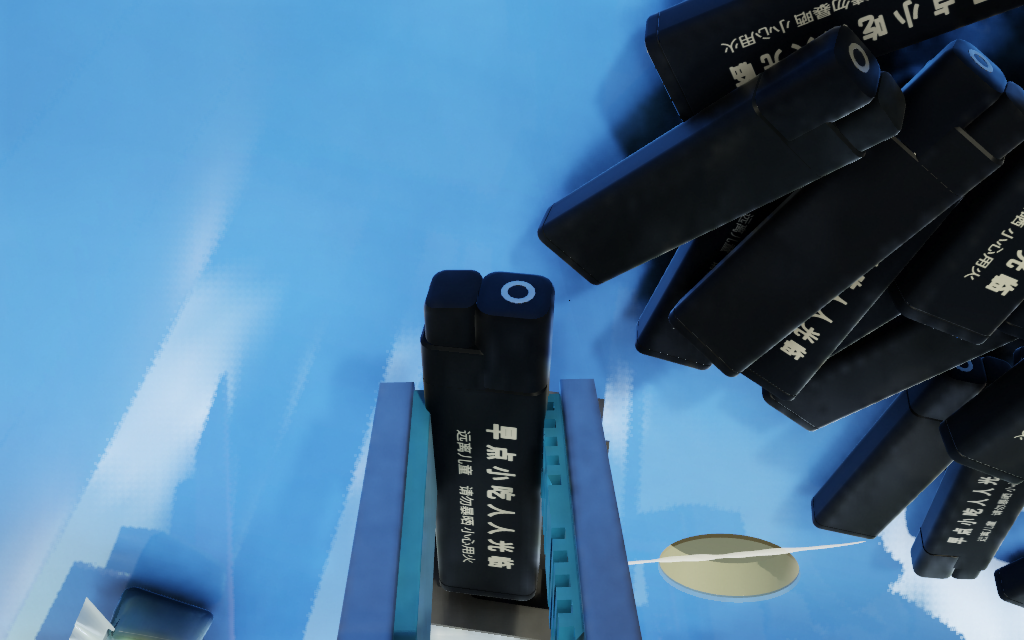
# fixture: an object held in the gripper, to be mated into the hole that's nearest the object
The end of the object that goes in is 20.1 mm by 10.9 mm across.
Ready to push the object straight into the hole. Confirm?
Not yet. Swing the object's tail end 19° down in the image, pivoting on its leading end. Move the object 6.1 mm right. Then slide it straight in.
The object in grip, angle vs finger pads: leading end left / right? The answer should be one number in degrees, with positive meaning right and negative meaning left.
0
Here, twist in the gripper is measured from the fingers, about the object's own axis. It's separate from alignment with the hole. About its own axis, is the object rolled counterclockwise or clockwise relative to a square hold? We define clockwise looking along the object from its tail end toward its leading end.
clockwise
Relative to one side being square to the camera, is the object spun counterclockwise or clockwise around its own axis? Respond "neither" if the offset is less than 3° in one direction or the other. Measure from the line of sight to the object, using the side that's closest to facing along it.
clockwise
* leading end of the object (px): (489, 575)
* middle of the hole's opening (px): (519, 575)
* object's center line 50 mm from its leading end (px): (488, 415)
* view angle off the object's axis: 32°
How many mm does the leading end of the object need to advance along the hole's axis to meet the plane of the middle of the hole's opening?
Unclear from nearly end-on: probably 0 to 8 mm. A look from the side would help.
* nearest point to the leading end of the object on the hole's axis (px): (519, 572)
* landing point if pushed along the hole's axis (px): (490, 578)
